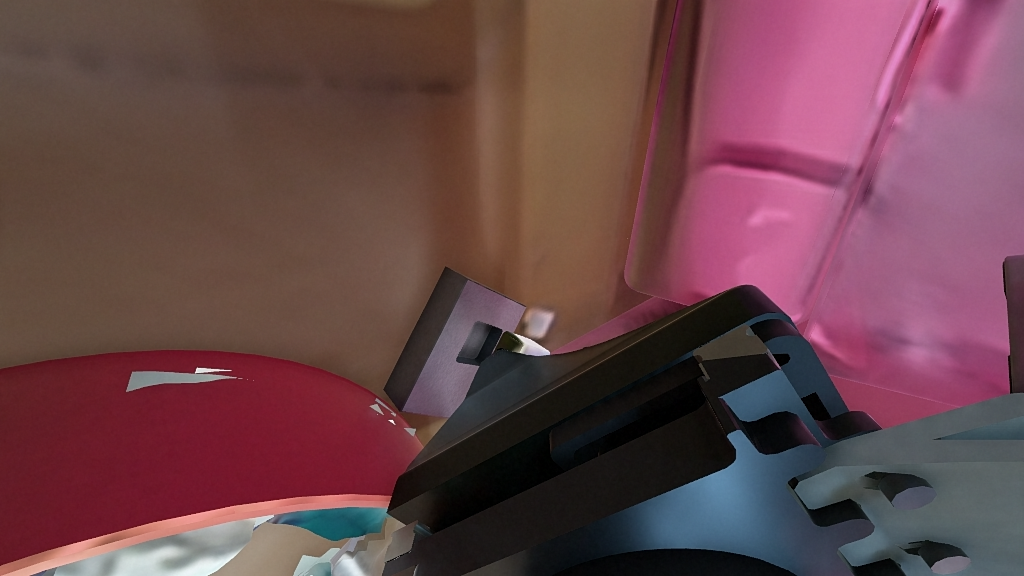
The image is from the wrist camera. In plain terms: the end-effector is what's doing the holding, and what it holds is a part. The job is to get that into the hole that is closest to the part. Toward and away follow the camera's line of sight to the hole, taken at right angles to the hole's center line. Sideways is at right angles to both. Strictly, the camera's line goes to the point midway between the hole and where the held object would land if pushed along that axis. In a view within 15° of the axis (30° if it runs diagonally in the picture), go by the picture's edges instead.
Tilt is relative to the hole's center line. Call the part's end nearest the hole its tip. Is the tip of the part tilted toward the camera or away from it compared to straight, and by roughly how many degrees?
Away from the camera, 4°
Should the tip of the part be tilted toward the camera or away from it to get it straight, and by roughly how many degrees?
Toward the camera, 4°
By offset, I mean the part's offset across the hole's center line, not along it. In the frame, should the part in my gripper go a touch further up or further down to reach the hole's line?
down
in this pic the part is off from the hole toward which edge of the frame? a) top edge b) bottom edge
a
